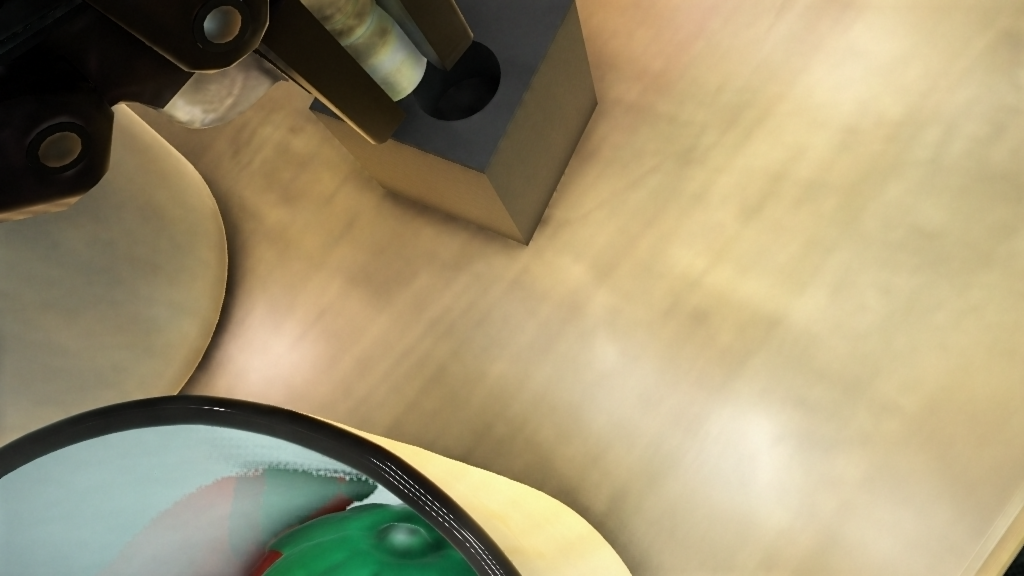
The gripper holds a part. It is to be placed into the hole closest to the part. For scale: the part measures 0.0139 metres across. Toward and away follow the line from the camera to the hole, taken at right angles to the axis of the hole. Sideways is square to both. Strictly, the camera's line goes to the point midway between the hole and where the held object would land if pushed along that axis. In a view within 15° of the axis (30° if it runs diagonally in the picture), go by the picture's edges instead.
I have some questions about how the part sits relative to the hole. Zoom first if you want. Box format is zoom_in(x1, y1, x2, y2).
zoom_in(240, 0, 540, 300)
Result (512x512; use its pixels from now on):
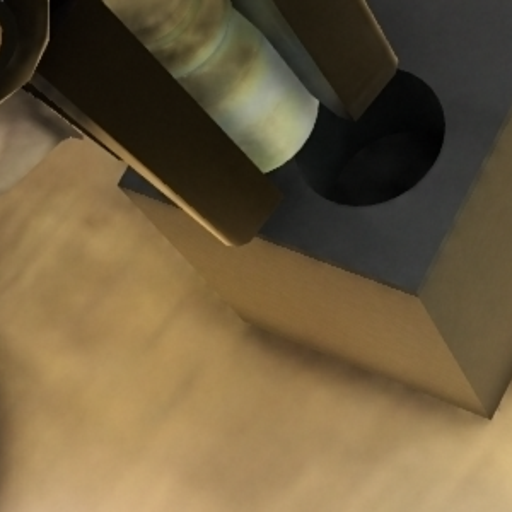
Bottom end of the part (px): (258, 116)
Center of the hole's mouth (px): (368, 135)
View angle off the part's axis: 41 degrees
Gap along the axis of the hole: 0.0099 m
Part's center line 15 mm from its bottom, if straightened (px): (193, 18)
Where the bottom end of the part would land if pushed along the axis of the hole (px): (293, 169)

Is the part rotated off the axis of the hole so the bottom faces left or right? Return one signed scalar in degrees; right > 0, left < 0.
6

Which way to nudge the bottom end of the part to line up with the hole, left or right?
Right
